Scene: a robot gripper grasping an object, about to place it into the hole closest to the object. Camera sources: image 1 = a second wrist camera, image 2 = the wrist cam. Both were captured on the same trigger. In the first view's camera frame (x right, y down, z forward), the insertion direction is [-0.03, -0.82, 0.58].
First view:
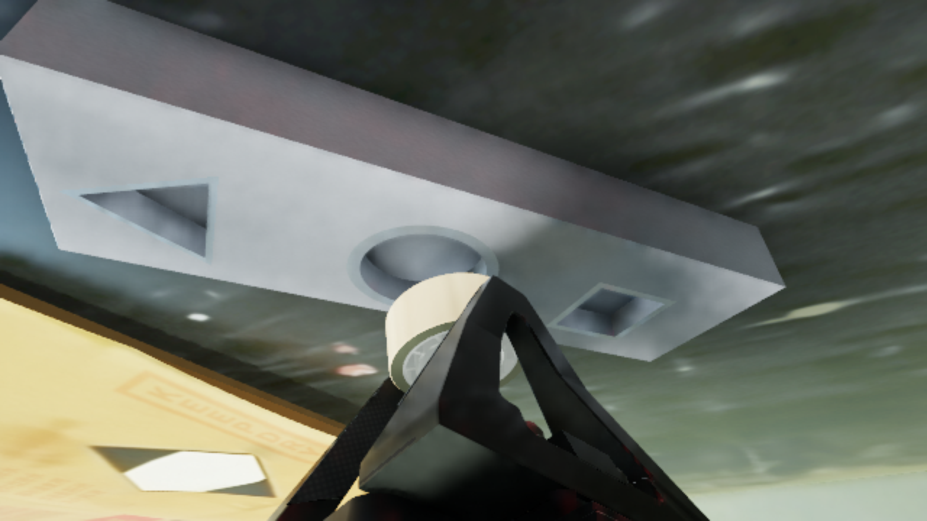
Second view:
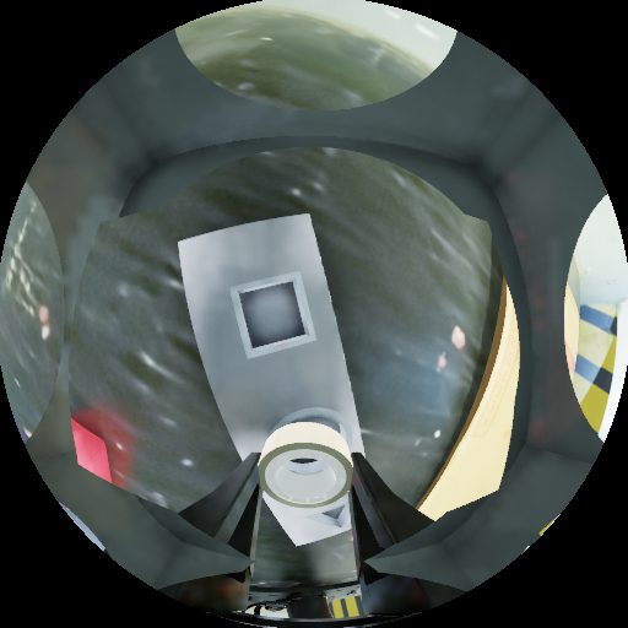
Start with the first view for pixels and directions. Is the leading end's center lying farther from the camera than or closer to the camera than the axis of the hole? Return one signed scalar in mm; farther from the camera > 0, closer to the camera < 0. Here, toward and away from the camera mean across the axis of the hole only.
-2.0
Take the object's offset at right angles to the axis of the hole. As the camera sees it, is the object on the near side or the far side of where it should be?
the near side
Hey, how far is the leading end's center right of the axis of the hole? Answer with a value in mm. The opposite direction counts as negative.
+9.5
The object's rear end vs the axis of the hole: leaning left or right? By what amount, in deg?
right, 8 deg
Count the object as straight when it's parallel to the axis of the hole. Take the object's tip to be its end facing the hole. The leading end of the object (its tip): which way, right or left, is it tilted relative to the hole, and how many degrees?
Left, 8°
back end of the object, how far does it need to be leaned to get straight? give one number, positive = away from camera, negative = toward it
+11°
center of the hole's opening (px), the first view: (423, 272)
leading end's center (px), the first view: (452, 318)
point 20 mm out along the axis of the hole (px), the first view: (422, 325)
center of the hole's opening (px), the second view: (311, 446)
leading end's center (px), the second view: (306, 457)
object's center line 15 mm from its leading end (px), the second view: (305, 476)
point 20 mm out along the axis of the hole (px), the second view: (321, 466)
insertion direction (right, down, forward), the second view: [-0.24, 0.00, 0.97]
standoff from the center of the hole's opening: 18.8 mm
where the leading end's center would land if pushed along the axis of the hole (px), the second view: (299, 438)
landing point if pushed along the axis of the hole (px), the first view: (451, 269)
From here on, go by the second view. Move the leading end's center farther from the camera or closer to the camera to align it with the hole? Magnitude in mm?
farther, 8.3 mm
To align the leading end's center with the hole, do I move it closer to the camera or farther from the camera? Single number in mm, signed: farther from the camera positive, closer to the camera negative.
+8.3
